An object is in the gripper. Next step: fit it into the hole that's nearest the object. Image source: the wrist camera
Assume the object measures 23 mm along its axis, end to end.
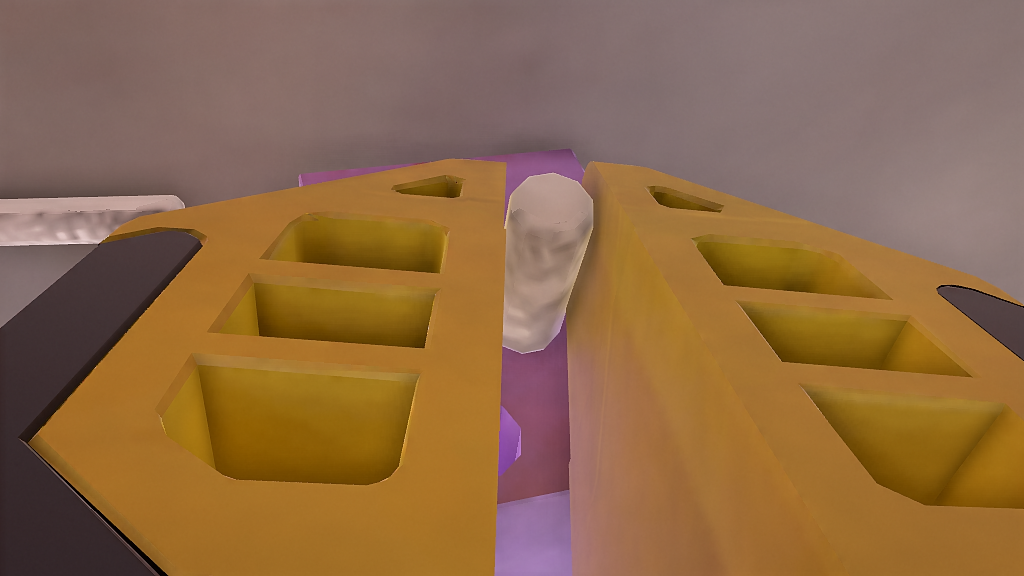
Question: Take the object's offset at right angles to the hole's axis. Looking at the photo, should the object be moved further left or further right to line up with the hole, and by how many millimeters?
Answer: Further left, 4.0 mm

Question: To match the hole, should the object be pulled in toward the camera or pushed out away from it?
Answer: Pulled in

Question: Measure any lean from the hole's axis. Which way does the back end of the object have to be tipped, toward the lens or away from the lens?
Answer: Away from the lens

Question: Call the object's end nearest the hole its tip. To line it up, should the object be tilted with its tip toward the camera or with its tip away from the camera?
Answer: Tilt it 15° with its tip toward the camera.
